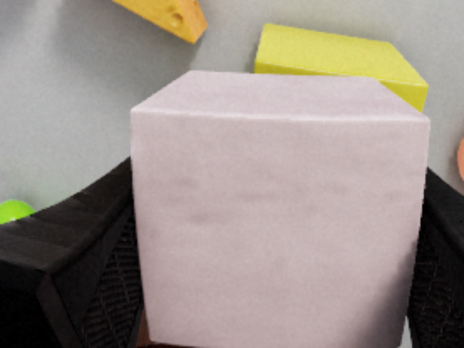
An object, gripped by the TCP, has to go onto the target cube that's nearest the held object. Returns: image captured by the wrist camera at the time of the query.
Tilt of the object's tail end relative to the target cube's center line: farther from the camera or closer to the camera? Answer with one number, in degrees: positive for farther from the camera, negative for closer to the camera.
-10
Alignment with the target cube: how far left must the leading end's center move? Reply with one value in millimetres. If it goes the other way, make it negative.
-17.2
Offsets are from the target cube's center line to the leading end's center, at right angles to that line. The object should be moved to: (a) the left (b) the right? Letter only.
b
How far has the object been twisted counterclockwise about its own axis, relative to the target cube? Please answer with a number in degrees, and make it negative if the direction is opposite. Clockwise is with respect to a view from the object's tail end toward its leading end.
7
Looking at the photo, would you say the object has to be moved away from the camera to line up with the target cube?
Yes
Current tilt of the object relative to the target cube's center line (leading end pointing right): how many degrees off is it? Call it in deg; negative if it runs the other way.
-1
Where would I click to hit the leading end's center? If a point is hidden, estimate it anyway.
[278, 162]
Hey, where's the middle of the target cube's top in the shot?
[328, 152]
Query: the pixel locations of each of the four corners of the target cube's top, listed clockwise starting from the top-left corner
[254, 58], [431, 84], [390, 226], [233, 209]
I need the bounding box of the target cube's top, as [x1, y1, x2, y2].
[233, 58, 431, 226]
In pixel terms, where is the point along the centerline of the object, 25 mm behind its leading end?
[277, 191]
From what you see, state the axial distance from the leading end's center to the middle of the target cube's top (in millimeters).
7.7
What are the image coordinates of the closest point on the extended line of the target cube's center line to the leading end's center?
[330, 163]
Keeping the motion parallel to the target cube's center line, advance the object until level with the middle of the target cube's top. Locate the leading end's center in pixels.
[278, 151]
